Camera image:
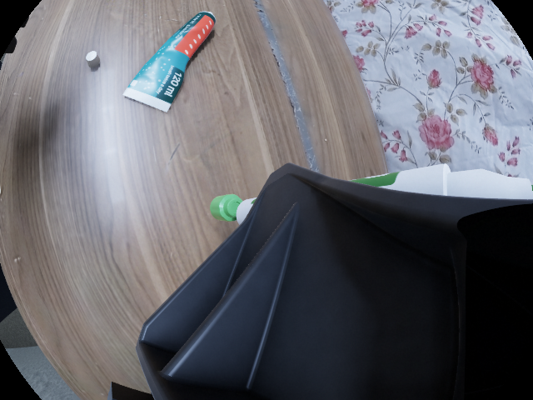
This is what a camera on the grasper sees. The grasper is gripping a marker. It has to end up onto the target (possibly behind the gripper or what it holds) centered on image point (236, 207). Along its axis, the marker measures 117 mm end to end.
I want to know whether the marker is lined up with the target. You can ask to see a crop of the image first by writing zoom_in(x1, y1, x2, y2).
zoom_in(190, 180, 290, 280)
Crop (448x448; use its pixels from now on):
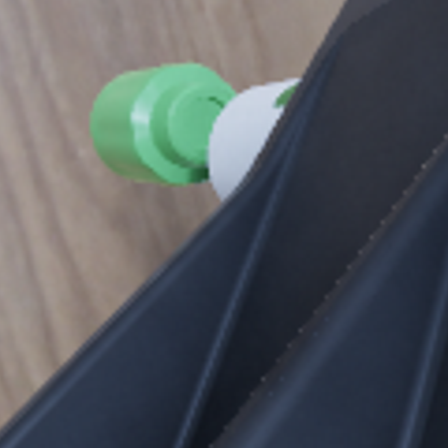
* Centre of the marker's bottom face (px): [271, 156]
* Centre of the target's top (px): [207, 124]
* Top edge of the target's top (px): [207, 82]
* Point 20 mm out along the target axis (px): [274, 121]
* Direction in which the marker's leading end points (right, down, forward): [-0.51, 0.07, 0.85]
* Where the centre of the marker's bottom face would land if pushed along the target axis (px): [234, 155]
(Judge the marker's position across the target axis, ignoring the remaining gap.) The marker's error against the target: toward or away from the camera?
Away
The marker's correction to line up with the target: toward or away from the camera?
Toward
